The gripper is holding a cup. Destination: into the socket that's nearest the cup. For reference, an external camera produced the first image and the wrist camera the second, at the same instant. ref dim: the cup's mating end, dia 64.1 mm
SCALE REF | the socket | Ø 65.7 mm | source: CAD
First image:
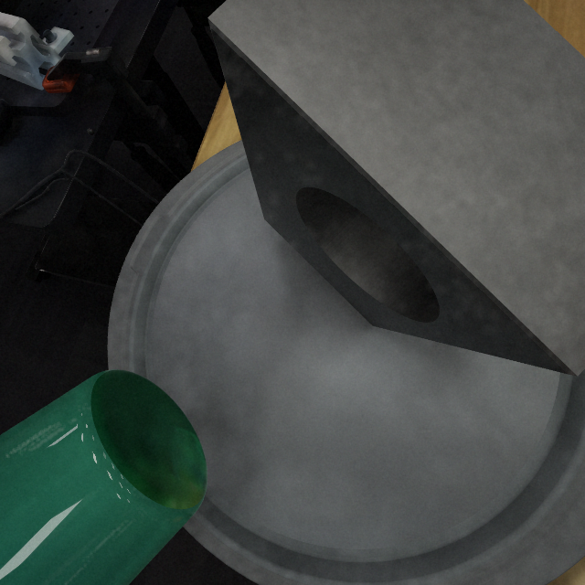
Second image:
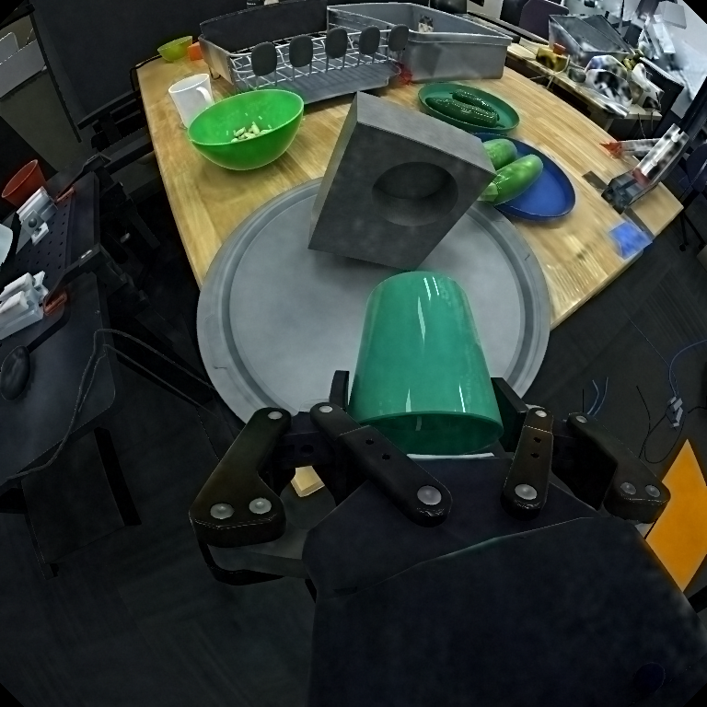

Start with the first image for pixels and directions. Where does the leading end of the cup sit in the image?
[160, 428]
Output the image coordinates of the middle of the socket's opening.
[359, 259]
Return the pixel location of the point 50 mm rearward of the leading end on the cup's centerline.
[34, 532]
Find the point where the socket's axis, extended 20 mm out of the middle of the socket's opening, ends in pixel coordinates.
[321, 298]
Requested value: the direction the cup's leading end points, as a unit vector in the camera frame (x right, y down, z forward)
[0.77, -0.62, 0.14]
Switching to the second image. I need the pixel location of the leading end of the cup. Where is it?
[418, 302]
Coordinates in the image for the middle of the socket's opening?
[415, 196]
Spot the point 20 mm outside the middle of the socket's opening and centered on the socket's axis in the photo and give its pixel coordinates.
[418, 214]
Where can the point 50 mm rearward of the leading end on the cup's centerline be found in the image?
[421, 380]
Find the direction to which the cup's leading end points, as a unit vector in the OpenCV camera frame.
[0.07, -0.87, 0.49]
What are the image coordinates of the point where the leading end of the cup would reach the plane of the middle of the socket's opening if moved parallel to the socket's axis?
[404, 194]
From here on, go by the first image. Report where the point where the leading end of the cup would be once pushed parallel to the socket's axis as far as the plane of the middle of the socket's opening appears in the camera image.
[343, 244]
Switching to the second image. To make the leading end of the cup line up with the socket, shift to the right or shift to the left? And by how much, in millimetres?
Right, 7.3 mm
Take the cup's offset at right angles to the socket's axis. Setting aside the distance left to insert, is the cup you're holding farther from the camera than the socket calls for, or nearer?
Nearer
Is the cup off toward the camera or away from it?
toward
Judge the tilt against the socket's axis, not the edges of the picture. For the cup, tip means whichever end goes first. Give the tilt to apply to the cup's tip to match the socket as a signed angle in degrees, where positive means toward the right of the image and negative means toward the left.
-1.8°
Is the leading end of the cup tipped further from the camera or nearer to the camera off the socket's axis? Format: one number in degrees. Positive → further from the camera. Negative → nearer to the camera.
8.3
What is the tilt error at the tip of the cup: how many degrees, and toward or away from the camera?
8.3° away from the camera
